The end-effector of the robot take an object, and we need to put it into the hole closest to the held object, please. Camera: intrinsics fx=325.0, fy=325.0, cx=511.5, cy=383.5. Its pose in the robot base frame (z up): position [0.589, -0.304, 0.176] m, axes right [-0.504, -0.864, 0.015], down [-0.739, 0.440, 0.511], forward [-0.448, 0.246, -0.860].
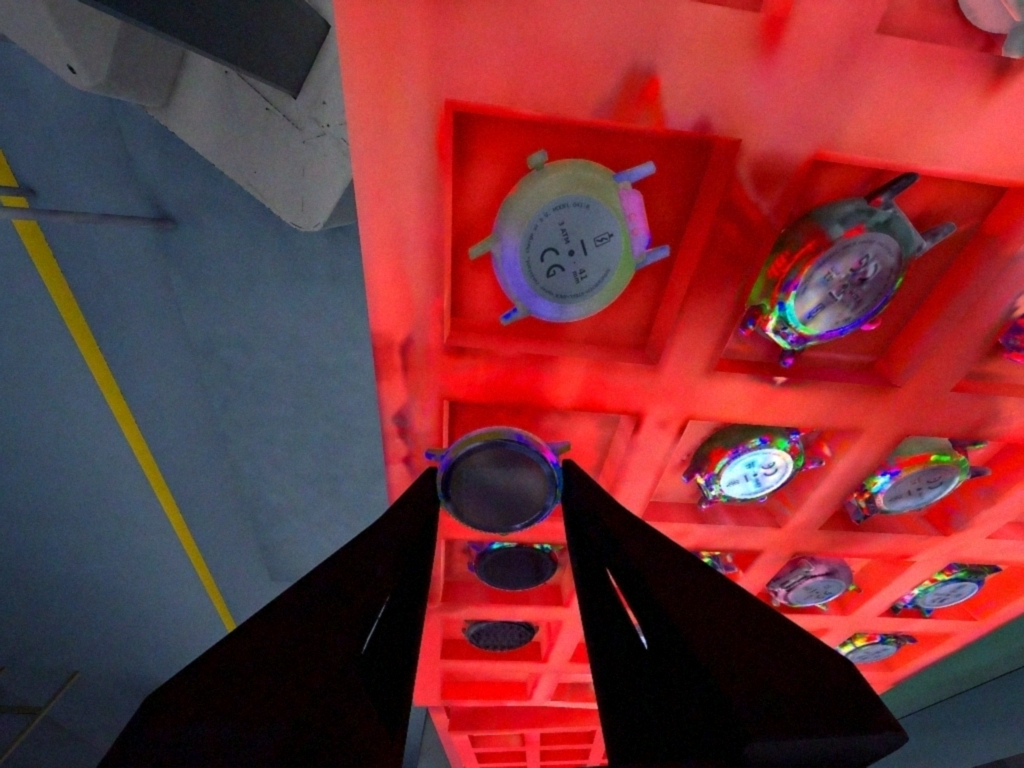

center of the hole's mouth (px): [530, 467]
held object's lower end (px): [500, 469]
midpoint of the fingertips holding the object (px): [499, 476]
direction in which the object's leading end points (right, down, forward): [-0.02, -0.38, 0.92]
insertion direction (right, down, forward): [-0.02, -0.51, 0.86]
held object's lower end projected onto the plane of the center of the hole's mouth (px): [500, 458]

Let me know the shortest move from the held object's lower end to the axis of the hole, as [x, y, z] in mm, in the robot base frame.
[-10.0, -7.7, 0.0]

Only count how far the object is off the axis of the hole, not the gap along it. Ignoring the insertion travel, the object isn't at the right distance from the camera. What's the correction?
Move it farther from the camera.

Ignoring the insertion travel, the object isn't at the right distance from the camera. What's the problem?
It's too close to the camera.

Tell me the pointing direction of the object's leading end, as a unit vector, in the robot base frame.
[-0.12, 0.07, -0.99]

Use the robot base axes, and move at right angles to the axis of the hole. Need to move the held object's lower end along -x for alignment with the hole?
yes

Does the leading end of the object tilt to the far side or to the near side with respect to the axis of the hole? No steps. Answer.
far side

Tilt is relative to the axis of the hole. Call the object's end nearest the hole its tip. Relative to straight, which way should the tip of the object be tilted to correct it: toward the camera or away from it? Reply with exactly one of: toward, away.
toward
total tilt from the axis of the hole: 8.1°
